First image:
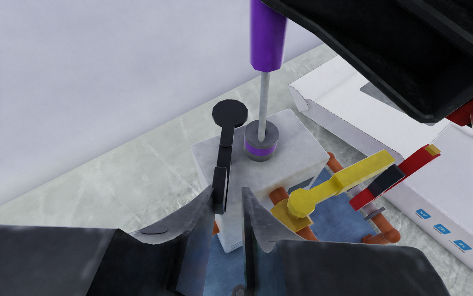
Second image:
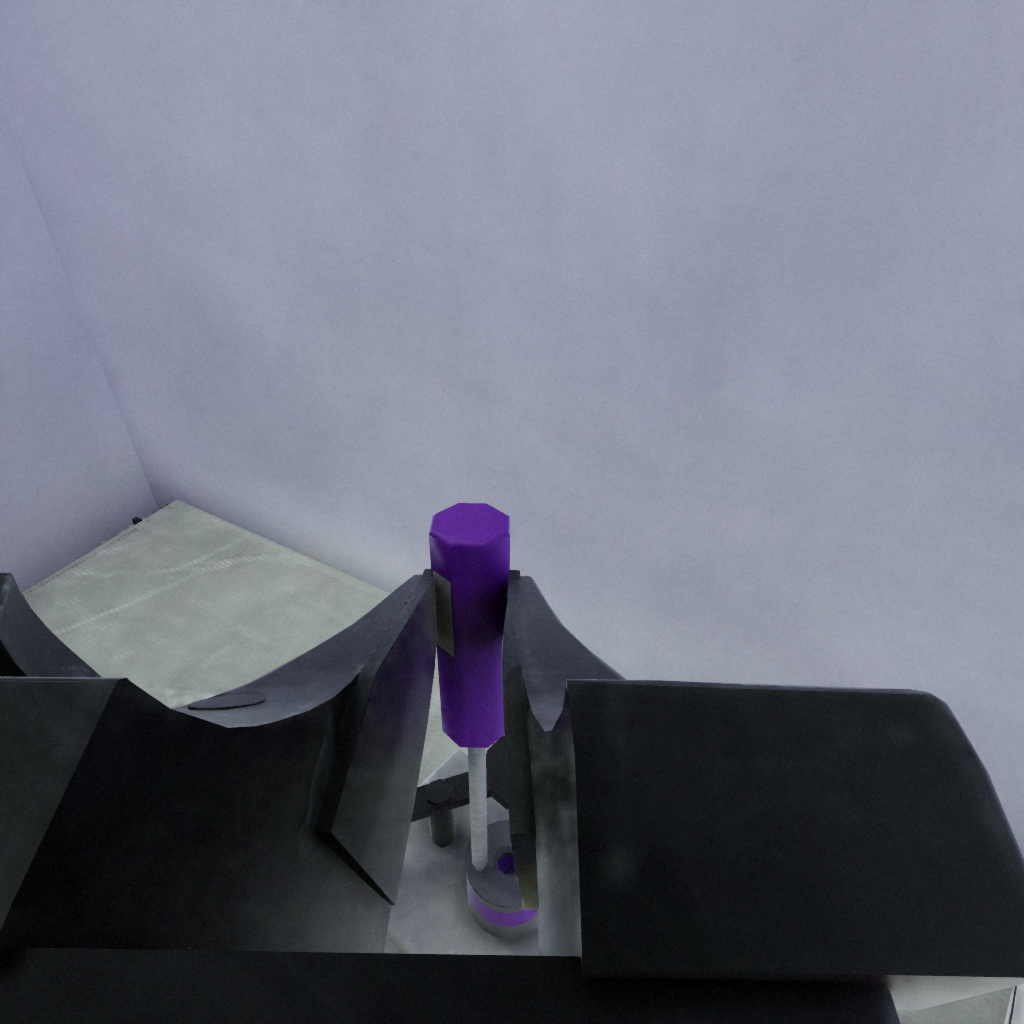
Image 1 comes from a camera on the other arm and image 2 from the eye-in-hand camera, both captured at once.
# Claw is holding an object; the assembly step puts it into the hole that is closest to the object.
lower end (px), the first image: (261, 141)
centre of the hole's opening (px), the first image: (261, 132)
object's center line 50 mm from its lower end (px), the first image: (264, 92)
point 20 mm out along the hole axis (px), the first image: (264, 115)
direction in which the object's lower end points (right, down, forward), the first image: [0.04, 0.58, 0.81]
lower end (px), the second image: (480, 867)
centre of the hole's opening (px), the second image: (508, 861)
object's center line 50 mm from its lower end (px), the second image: (477, 770)
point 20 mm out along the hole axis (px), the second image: (508, 829)
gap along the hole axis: 0.9 mm
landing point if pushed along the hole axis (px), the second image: (480, 868)
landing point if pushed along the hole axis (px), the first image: (260, 141)

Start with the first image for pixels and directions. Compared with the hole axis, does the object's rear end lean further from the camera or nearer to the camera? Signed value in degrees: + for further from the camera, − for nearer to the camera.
1.1

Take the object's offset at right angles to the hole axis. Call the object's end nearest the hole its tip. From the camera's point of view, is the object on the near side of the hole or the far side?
The near side.

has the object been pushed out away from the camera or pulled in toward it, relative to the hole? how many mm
pulled in toward the camera, 9.5 mm

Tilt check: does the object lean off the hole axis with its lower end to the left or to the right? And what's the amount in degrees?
right, 3.7 degrees

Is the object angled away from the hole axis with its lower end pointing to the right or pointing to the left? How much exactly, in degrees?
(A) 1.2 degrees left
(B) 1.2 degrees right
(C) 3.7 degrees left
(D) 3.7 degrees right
D

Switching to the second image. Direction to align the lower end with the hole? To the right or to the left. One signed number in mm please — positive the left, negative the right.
-9.3
